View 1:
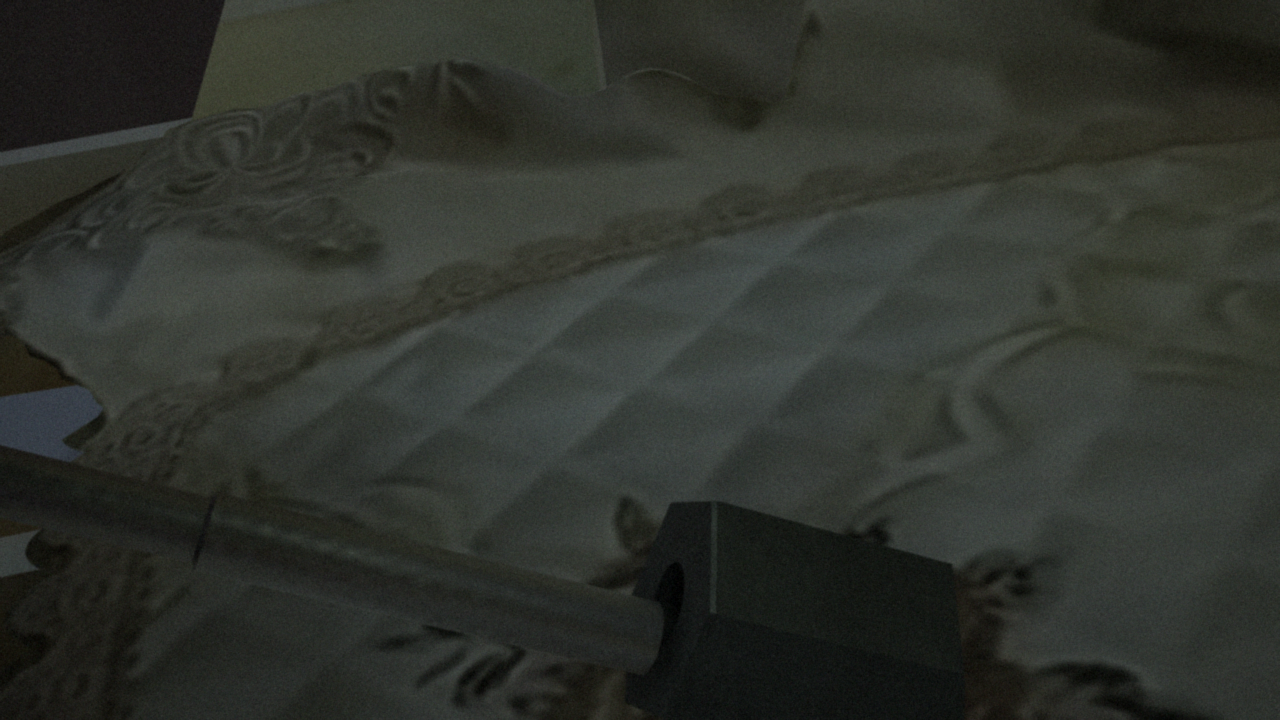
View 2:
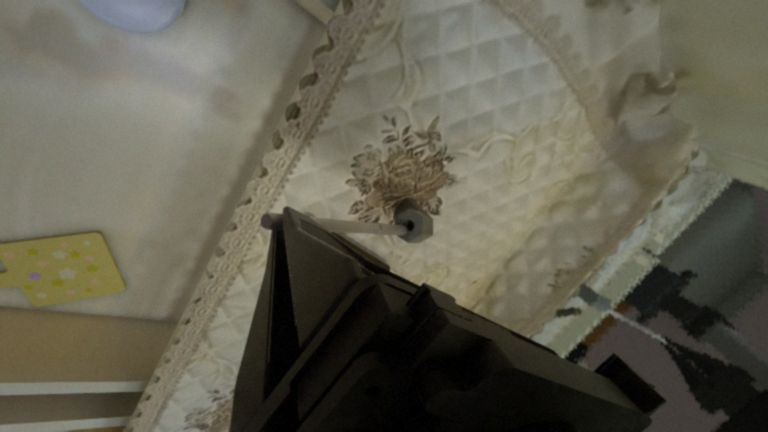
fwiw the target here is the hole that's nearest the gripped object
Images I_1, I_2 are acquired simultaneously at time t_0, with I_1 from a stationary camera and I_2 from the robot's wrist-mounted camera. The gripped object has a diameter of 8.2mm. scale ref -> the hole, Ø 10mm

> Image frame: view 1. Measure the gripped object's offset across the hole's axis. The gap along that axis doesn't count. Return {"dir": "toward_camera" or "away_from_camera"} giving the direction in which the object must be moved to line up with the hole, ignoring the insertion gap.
{"dir": "away_from_camera"}
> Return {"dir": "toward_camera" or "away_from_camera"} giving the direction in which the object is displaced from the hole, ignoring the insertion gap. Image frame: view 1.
{"dir": "toward_camera"}
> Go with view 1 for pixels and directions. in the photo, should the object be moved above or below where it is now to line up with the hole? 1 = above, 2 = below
1
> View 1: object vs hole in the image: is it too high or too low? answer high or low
low
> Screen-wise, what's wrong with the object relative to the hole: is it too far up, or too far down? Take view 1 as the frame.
It's too far down on the screen.
